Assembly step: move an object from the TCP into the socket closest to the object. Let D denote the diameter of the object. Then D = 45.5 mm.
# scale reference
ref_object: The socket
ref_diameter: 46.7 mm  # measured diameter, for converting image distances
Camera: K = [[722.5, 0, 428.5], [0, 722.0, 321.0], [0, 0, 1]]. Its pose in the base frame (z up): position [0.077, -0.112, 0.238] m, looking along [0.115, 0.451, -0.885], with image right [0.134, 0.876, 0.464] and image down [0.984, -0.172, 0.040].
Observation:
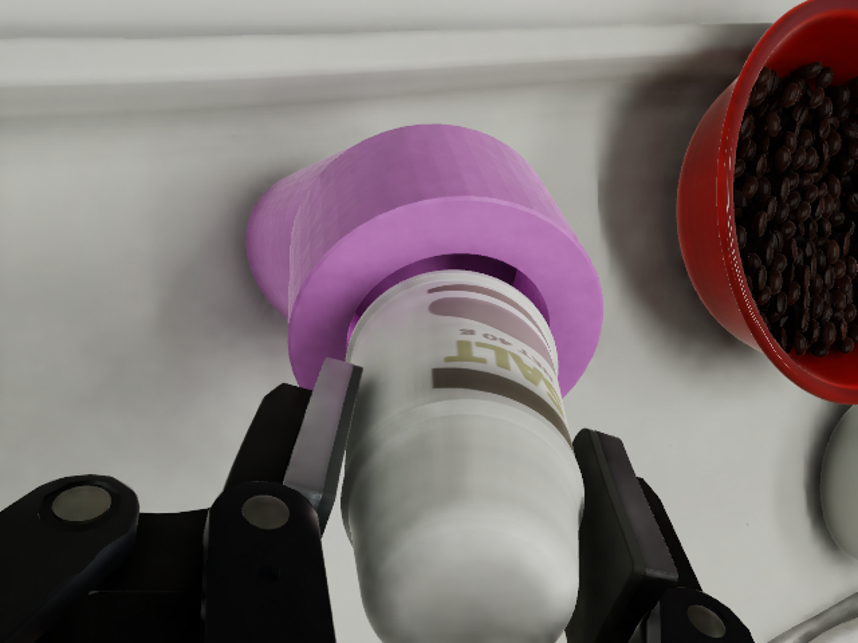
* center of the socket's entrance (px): [449, 342]
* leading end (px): [451, 369]
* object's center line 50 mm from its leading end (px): [462, 510]
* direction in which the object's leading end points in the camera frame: [-0.01, -0.37, 0.93]
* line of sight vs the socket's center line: 38.9°
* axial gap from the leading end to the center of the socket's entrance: 9.7 mm
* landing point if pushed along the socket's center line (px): [444, 342]
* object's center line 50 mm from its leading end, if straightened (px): [502, 566]
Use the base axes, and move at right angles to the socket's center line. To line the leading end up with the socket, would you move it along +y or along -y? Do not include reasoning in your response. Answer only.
+y
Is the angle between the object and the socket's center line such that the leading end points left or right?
right
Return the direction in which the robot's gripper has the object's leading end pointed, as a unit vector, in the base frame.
[-0.26, 0.48, -0.84]
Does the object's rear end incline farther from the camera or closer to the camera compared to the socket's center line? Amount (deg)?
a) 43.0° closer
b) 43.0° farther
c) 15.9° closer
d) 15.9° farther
c
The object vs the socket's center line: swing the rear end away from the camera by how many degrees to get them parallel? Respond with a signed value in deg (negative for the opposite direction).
15.9
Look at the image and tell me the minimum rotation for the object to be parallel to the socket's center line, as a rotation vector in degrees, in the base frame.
[-6, 13, 9]
